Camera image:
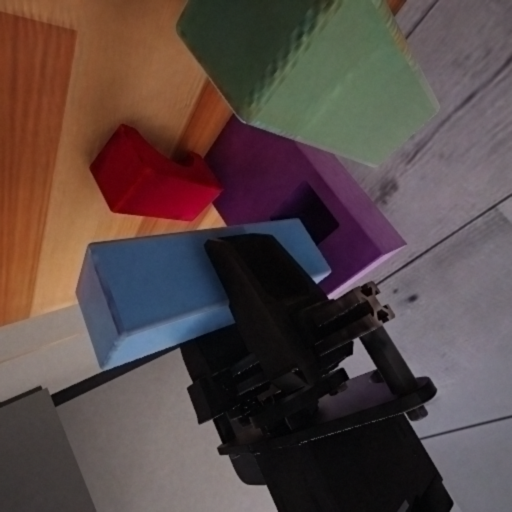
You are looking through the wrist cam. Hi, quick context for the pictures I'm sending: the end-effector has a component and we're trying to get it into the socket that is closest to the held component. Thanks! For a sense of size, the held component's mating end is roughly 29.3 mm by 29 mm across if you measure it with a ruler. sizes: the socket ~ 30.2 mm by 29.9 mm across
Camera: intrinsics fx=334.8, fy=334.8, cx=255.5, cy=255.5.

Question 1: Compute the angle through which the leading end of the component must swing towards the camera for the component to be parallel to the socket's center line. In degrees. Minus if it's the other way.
-9.7

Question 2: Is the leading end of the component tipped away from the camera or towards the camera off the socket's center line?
Towards

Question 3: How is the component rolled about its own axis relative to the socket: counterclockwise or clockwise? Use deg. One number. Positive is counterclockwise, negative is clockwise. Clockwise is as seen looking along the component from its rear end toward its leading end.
-0.9

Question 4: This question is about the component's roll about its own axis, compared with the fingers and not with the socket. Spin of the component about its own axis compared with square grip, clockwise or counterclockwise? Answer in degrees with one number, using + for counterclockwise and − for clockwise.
+1.7

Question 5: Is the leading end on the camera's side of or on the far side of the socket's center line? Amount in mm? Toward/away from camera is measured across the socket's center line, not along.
4.4 mm to the camera's side

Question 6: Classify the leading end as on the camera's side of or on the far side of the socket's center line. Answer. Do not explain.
Camera's side

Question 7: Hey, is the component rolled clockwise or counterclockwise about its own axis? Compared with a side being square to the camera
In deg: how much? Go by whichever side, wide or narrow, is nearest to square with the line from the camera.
22.2° counterclockwise

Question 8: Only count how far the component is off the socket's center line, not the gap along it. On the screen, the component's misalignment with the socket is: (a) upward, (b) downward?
(b) downward

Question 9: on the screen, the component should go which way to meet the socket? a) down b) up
b

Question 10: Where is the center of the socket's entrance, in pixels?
[302, 220]

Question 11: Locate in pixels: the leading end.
[296, 260]

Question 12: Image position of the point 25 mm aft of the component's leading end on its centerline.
[257, 270]

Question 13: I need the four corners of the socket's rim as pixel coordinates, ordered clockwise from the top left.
[305, 178], [340, 225], [299, 261], [268, 217]

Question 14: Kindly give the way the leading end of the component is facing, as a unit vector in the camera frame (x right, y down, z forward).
[0.74, -0.15, 0.66]

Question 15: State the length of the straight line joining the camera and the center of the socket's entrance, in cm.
17.5 cm

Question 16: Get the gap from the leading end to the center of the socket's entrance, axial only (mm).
19.6

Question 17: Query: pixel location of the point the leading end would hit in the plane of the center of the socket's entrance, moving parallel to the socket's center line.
[317, 254]

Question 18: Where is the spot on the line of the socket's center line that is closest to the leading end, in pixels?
[280, 223]
